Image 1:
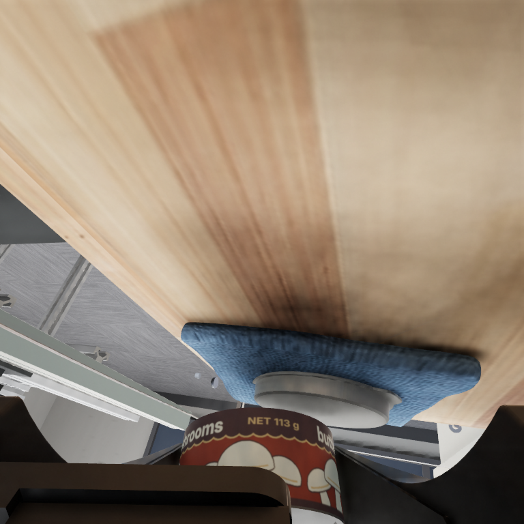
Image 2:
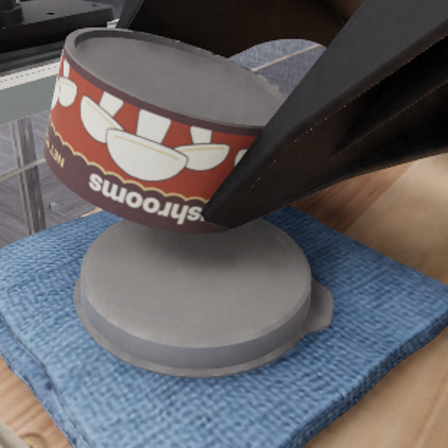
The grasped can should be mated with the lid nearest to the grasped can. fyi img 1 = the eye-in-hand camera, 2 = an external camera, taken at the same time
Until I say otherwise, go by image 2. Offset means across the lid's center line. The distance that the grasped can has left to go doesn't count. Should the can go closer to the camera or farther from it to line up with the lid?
Closer

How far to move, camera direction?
23.1 mm toward the camera.

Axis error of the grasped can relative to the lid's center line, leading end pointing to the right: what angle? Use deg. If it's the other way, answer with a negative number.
-17.1

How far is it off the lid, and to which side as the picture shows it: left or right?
11.4 mm to the left
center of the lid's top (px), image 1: [318, 412]
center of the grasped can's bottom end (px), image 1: [258, 440]
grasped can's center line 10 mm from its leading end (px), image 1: [257, 466]
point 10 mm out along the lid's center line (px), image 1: [316, 436]
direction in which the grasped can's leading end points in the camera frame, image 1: [0.01, -0.66, 0.75]
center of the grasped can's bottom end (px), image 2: [154, 167]
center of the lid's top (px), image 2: [195, 260]
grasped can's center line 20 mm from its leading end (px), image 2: [174, 105]
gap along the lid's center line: 17.0 mm
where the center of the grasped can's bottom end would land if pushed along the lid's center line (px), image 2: [155, 215]
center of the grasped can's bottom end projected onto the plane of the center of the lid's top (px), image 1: [265, 400]
